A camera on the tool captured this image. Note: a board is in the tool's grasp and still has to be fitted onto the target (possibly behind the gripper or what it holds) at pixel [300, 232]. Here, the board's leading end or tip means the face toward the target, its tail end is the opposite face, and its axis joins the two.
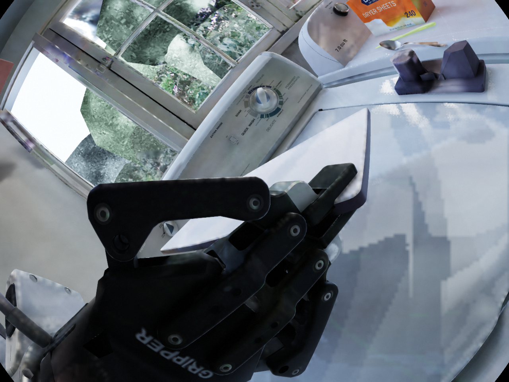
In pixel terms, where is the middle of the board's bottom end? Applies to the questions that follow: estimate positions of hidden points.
(248, 195)
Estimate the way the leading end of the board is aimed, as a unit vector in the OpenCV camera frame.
[0.60, 0.77, 0.21]
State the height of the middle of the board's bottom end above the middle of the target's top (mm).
80.2 mm
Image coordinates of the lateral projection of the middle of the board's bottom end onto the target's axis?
(250, 197)
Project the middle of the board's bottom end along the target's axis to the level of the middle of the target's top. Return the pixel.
(298, 230)
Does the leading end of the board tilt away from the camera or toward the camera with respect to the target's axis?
Toward
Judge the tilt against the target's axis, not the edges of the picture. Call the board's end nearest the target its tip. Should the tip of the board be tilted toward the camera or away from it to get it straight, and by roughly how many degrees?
Away from the camera, 8°
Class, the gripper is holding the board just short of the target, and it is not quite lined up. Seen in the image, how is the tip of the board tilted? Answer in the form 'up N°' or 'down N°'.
down 16°
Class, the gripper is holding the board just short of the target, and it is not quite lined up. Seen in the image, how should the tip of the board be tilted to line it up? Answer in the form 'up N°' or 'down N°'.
up 16°
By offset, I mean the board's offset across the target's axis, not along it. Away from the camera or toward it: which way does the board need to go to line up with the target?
toward
